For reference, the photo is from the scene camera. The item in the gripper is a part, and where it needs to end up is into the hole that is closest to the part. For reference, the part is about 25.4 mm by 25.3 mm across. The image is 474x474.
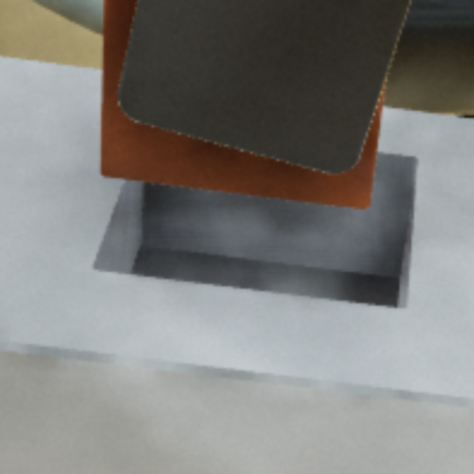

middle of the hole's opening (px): (267, 209)

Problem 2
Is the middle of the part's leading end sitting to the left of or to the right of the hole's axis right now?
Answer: left
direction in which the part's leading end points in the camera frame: [-0.13, 0.83, 0.54]

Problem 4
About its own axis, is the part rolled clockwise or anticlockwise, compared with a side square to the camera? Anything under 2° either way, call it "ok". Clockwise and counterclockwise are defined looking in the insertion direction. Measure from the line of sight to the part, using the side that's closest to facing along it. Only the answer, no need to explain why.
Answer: clockwise
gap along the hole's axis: 0.44 cm
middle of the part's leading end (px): (251, 126)

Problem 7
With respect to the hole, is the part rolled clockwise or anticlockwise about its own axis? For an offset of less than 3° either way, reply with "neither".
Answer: neither

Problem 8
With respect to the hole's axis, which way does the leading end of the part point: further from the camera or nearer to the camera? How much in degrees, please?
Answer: 3° further

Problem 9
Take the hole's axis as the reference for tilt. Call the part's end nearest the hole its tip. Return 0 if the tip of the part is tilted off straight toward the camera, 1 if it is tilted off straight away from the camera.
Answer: 1
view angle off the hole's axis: 59°

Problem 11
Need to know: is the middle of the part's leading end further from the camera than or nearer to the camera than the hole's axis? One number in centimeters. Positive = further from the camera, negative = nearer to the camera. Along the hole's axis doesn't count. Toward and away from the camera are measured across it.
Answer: 0.81
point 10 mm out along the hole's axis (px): (276, 118)
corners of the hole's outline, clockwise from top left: (146, 121), (418, 157), (407, 309), (91, 269)
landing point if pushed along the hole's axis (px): (248, 165)
